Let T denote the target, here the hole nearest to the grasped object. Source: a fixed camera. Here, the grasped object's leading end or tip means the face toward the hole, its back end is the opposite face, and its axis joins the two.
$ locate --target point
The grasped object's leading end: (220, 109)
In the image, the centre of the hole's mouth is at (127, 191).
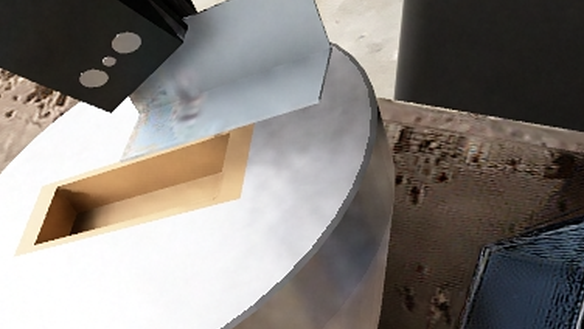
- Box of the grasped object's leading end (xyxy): [121, 49, 332, 163]
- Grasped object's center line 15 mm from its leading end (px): (188, 47)
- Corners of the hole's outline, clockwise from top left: (56, 186), (230, 132), (216, 197), (33, 245)
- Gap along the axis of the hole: 12.8 mm
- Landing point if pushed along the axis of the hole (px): (243, 156)
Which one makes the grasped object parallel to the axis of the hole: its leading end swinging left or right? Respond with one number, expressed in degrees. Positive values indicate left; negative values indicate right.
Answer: 1
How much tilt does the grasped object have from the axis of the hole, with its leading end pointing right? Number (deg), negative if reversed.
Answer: 1
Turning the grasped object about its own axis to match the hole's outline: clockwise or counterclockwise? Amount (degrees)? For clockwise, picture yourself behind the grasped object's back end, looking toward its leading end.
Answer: Counterclockwise, 4°
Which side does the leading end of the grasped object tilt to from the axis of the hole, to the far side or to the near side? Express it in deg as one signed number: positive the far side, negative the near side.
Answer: -2
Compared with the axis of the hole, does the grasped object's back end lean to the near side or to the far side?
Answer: Far side
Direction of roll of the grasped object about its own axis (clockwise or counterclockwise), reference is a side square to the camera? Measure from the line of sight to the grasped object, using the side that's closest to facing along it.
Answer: Clockwise
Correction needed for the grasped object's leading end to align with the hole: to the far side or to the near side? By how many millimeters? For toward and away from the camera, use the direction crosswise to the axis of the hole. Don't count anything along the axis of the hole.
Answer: Far side, 14.3 mm
